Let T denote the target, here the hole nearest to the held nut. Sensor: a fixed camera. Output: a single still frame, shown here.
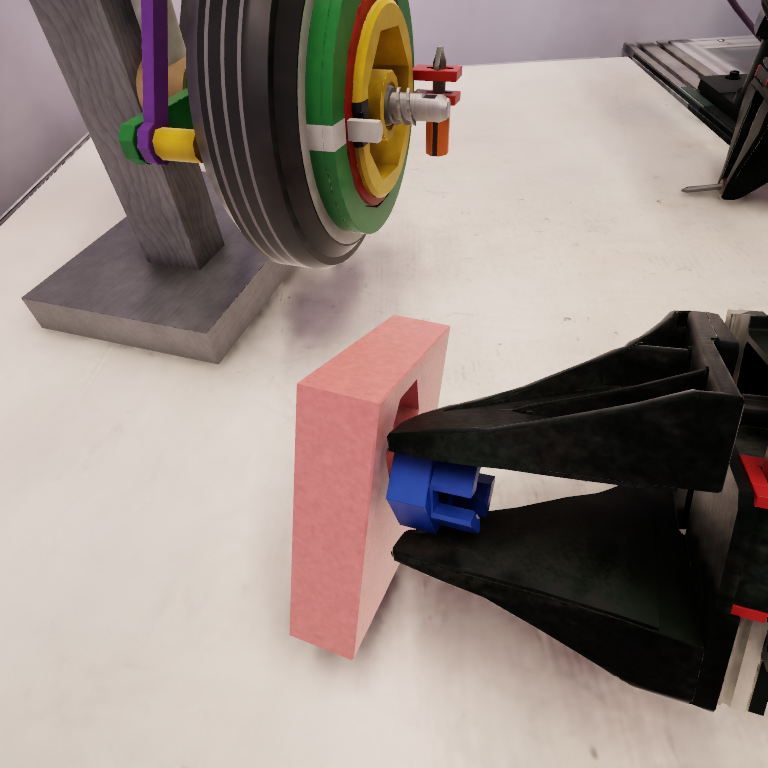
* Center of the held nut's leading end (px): [408, 470]
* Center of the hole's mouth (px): [403, 430]
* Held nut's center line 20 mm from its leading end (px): [471, 483]
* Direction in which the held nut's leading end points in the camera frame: [-0.90, -0.12, 0.43]
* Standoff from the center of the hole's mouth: 6.3 mm
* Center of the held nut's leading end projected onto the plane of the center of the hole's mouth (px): [389, 465]
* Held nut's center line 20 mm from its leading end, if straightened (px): [471, 488]
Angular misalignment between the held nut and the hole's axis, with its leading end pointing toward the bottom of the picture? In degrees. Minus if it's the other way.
4
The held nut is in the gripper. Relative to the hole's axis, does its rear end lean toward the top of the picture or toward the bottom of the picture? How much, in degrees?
Up, 4°
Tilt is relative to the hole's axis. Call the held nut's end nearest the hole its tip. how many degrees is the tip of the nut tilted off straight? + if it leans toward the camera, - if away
-10°
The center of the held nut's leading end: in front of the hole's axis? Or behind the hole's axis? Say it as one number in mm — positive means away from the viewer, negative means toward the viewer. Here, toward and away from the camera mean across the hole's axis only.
-6.6
